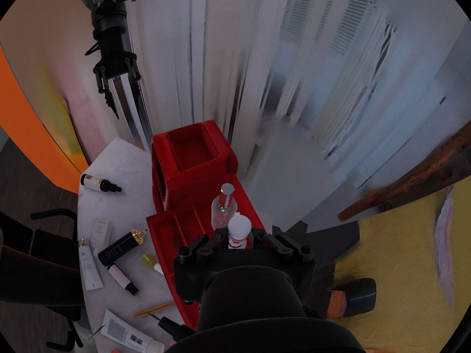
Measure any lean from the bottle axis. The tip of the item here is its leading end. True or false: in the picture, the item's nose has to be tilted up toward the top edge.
False

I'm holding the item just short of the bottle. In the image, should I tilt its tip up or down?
Down

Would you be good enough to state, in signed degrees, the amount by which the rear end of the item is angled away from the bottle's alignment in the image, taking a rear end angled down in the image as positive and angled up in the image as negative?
+6°

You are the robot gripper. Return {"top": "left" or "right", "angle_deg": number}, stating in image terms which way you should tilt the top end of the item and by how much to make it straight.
{"top": "right", "angle_deg": 5}

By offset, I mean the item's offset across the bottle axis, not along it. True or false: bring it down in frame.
False

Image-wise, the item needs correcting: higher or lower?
Higher

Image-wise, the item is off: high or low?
Low

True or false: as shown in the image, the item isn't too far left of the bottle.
False

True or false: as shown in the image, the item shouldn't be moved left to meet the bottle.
True
